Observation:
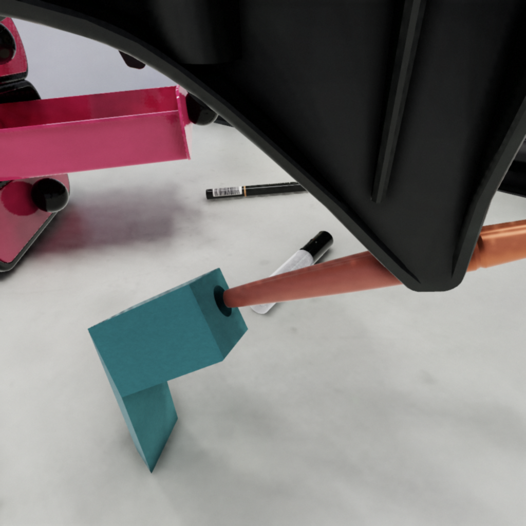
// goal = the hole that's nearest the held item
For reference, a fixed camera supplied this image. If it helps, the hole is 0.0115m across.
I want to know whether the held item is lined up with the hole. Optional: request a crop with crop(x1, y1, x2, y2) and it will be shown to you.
crop(170, 230, 320, 380)
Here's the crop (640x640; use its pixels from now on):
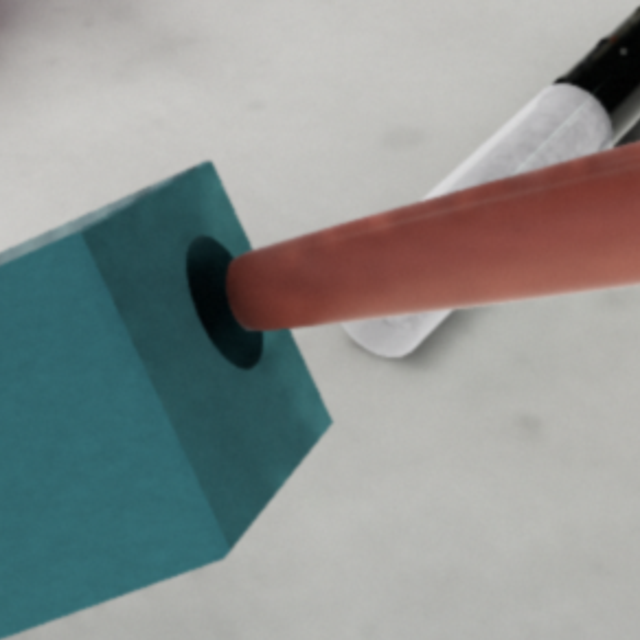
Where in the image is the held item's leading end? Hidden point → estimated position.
(234, 295)
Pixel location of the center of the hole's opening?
(225, 301)
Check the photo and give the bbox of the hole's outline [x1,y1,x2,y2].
[186, 235, 262, 369]
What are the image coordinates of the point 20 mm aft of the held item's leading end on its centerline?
(463, 249)
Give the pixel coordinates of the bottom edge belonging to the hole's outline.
(252, 368)
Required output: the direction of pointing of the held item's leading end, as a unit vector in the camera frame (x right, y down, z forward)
[-0.91, 0.21, 0.36]
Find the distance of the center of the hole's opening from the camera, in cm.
13.3 cm
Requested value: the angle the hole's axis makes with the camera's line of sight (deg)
65.7
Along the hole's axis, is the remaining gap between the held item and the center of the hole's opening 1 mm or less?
yes
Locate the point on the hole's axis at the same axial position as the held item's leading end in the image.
(234, 298)
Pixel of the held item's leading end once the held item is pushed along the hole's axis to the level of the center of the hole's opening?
(226, 299)
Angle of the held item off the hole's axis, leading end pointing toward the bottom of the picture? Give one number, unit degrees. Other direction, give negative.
-9.9
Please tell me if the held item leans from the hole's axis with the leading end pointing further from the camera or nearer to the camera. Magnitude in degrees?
4.3° further
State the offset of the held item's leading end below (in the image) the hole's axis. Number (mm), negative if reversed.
0
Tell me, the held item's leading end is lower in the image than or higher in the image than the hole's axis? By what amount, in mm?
0 mm
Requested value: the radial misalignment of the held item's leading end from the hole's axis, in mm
0
